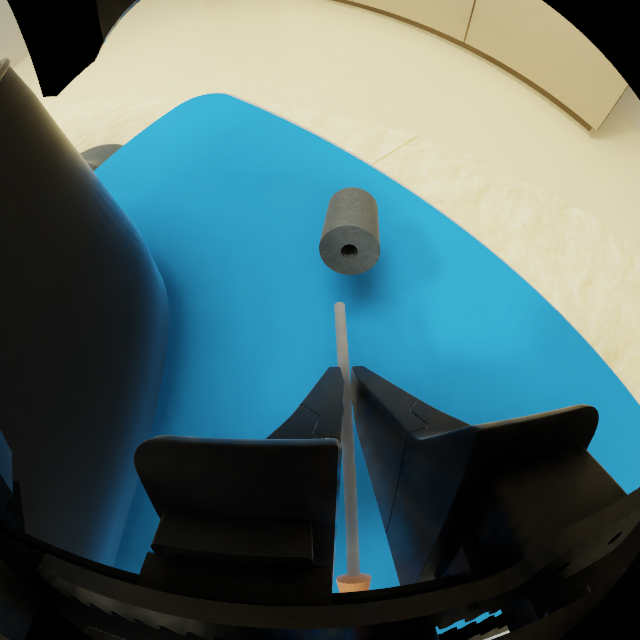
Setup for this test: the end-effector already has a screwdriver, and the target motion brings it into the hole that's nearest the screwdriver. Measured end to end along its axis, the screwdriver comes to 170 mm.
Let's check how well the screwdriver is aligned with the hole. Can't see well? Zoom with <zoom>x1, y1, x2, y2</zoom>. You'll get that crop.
<zoom>220, 190, 410, 380</zoom>
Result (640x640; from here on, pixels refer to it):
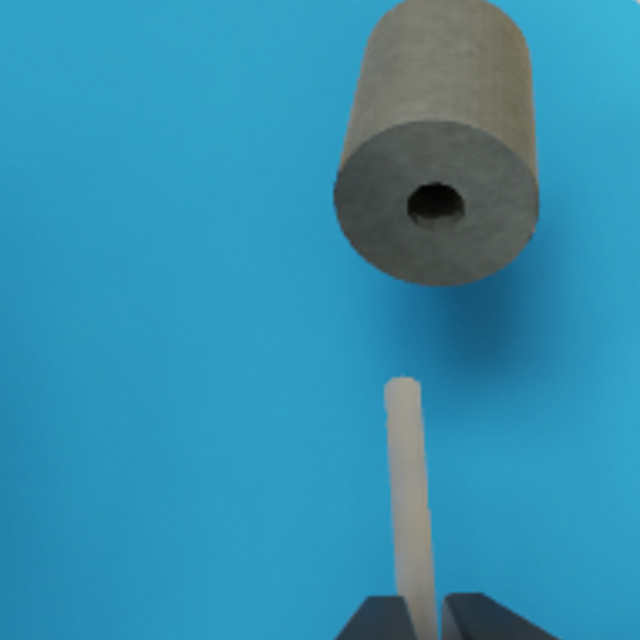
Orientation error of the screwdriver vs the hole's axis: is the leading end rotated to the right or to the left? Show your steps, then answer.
Leading end at (401, 383)
20 mm back along its center line: (412, 539)
If it were straight, that would be at (387, 512)
The difference has a component of 28.3 px to the right
At about 9.13 px/mm, that's 28.3 / 9.13 = 3.1 mm
Its rear end leans asin(3.1 / 20) = 9° that way, so its leading end points to the left
=> Left
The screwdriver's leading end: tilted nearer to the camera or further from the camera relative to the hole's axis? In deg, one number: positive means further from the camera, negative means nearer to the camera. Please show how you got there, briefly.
If it were straight, the screwdriver would be seen about 44° from end-on
It's seen about 61° from end-on
Its rear end leans 61 - 44 = 17° further from the camera, so its leading end points nearer to the camera
=> -17
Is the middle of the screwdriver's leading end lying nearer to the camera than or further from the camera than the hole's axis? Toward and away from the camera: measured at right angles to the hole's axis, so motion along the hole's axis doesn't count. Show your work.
Leading end at (401, 383), hole at (435, 207)
Gap along the axis ≈ 25.3 mm
Pushed straight in, it lands at (415, 256)
Its miss has a component of 50.4 px further from the camera
Scale that way ≈ 5.99 px/mm
Offset = 50.4 / 5.99 = 8.4 mm
=> Further
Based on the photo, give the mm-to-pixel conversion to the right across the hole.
7.6
